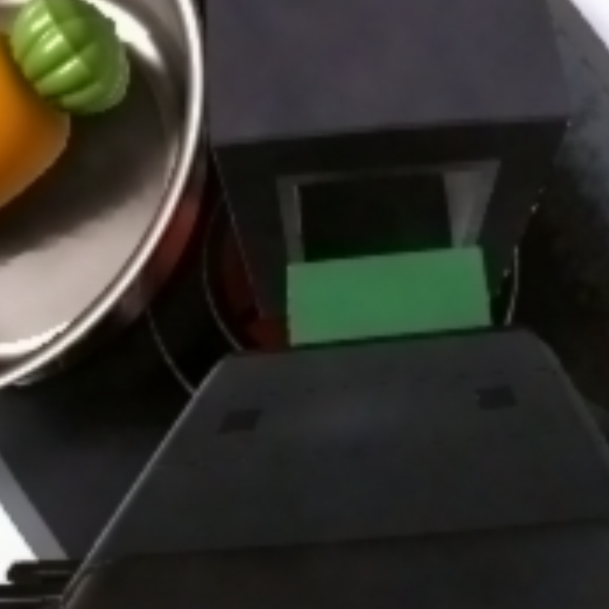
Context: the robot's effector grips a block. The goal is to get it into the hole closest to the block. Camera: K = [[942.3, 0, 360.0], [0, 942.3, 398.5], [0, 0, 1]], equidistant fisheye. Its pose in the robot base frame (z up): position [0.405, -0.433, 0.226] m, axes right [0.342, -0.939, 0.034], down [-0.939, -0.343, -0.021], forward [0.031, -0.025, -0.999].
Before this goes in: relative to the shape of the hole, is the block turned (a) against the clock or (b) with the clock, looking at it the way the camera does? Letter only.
a
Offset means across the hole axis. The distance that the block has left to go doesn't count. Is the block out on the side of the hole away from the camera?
No
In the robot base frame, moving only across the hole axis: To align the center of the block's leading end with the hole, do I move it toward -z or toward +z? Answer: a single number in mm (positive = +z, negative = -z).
-4.3
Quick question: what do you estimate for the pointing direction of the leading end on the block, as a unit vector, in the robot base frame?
[0.86, 0.36, -0.37]
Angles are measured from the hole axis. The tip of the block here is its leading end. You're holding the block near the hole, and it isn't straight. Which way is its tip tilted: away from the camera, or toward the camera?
away
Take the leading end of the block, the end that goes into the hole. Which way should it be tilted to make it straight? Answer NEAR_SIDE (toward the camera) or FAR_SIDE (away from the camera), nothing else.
NEAR_SIDE
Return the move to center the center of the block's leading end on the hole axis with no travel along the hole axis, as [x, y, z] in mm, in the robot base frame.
[-0.6, -1.0, -4.3]
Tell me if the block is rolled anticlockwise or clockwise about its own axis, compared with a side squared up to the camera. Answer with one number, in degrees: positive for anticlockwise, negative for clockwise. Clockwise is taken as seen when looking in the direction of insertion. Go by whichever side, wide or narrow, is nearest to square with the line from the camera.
1
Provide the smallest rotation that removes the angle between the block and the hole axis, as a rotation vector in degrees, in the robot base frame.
[4, -8, 2]
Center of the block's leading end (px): [392, 315]
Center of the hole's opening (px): [384, 229]
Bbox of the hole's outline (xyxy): [292, 170, 482, 278]
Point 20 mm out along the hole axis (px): [398, 348]
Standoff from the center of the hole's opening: 16.2 mm
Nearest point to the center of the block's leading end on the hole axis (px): [395, 324]
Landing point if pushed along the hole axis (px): [381, 218]
